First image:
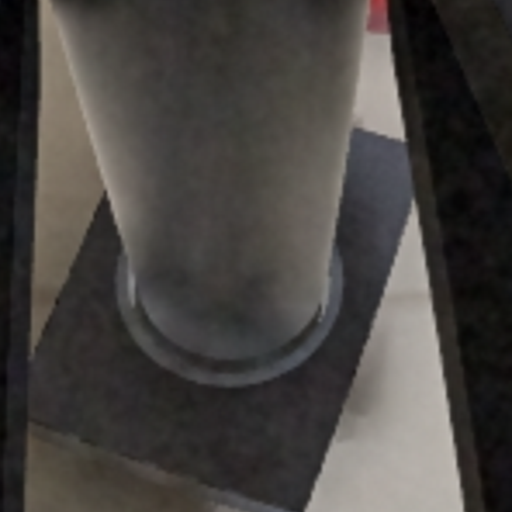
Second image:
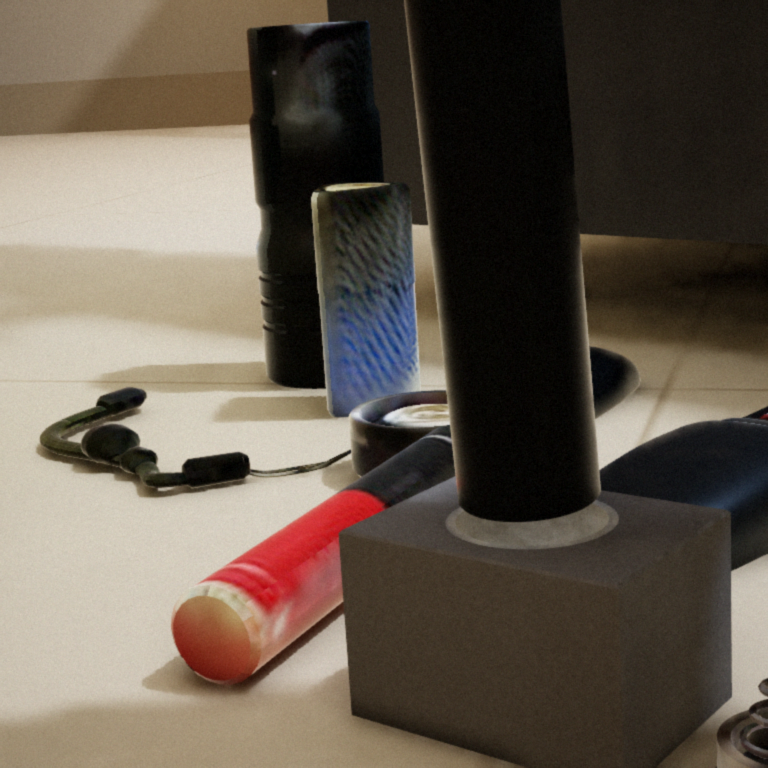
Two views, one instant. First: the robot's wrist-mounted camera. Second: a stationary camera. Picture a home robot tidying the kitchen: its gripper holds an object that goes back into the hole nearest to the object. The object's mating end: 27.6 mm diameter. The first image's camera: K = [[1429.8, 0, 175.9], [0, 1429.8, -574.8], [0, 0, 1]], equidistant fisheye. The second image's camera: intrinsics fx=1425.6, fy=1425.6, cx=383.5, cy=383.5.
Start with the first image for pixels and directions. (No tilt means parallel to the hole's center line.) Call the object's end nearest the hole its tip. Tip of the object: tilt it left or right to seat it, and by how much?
Left by 2°
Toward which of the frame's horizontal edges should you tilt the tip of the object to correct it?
Toward the top edge
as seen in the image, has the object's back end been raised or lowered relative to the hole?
it's been raised.
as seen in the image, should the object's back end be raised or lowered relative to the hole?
it should be lowered.
